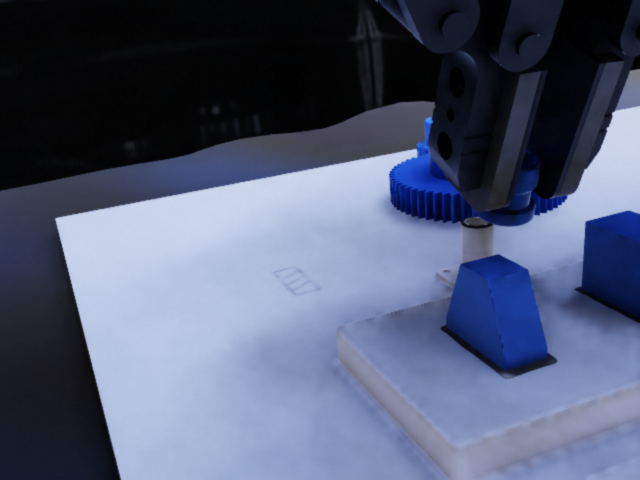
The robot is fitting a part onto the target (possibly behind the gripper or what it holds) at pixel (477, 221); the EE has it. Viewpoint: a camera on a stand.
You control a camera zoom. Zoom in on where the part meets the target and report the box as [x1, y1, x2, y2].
[410, 150, 580, 320]
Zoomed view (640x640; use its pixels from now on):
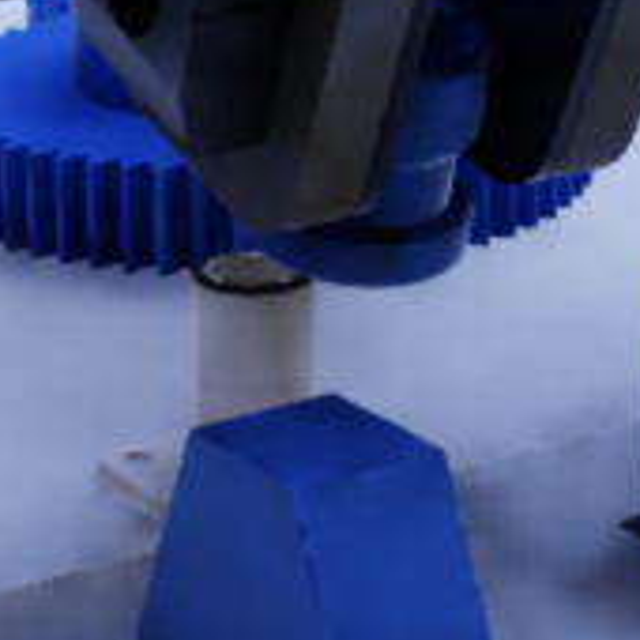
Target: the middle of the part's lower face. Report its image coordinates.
(352, 236)
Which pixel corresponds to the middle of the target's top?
(254, 267)
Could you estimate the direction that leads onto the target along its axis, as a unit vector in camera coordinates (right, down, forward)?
[0.09, 0.93, 0.34]
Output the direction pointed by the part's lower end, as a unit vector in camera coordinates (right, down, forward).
[-0.01, 0.85, 0.53]
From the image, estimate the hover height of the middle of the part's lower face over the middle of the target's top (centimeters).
0.41
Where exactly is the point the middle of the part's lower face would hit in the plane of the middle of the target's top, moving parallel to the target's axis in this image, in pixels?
(352, 295)
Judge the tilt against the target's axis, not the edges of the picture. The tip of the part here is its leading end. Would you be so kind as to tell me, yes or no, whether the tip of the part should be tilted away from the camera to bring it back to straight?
No
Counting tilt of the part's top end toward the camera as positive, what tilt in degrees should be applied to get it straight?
-11°
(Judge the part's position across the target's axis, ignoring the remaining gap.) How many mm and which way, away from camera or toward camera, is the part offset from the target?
5.9 mm toward the camera.
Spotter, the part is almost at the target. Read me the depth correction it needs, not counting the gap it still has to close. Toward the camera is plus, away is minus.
-5.9 mm
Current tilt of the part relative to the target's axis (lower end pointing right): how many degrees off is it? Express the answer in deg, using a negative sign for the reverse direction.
-8
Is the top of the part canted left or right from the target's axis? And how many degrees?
8° right
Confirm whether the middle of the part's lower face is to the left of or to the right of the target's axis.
right
